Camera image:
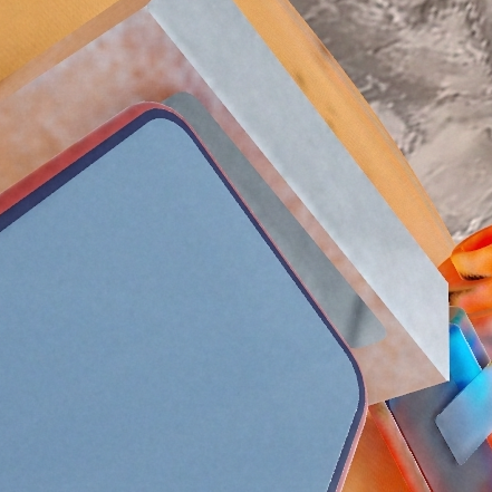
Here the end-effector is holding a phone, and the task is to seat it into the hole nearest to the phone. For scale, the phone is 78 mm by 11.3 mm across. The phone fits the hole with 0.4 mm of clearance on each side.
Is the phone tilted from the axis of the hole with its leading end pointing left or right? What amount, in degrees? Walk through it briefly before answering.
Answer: Leading end at (257, 245)
50 mm back along its center line: (130, 420)
If it were straight, that would be at (186, 470)
The difference has a component of 67.6 px left
At about 6.63 px/mm, that's 67.6 / 6.63 = 10.2 mm
Its rear end leans asin(10.2 / 50) = 12° that way, so its leading end points right
Final answer: right, 12 deg

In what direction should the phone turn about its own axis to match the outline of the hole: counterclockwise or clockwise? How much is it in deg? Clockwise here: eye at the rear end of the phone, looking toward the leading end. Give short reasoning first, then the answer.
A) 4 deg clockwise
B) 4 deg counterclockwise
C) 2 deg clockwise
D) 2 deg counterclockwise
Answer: Across its leading end, its midline runs from (164, 116) to (347, 371)
Matched to the hole, that would run from (172, 111) to (338, 374)
So it's rolled about 4° counterclockwise
Final answer: A

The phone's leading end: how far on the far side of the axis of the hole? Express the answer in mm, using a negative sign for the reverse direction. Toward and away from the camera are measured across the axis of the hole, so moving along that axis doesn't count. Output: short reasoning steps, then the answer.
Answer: Leading end at (257, 245), hole at (275, 230)
Gap along the axis ≈ 11.0 mm
Pushed straight in, it lands at (267, 211)
Its miss has a component of 15.2 px toward the camera
Scale that way ≈ 3.41 px/mm
Offset = 15.2 / 3.41 = 4.5 mm
Final answer: -4.5

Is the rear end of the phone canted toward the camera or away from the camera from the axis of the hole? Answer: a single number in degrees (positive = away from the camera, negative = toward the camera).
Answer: -6

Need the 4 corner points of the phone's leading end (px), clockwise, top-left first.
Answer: (147, 127), (181, 104), (366, 363), (329, 378)

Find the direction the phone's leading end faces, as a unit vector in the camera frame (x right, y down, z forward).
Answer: [0.34, -0.31, 0.89]
